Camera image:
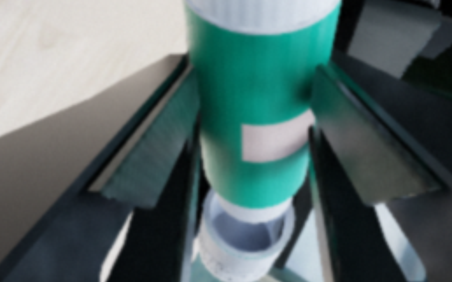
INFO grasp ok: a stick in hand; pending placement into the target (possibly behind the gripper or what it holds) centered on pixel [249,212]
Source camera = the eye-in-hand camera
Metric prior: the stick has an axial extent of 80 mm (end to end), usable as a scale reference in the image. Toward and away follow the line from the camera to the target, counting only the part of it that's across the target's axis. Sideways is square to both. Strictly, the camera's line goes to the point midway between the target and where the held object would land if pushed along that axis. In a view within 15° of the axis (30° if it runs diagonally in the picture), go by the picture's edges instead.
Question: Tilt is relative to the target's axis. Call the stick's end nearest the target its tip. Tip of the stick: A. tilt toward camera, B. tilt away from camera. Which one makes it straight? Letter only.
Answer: B

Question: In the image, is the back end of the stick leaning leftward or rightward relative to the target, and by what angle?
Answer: Leftward, 8°

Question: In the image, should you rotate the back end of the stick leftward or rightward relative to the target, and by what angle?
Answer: Rightward, 8°

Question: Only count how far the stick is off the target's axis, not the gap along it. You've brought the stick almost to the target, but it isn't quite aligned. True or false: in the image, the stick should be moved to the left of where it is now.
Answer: False

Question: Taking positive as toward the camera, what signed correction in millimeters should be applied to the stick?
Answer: +2.9 mm
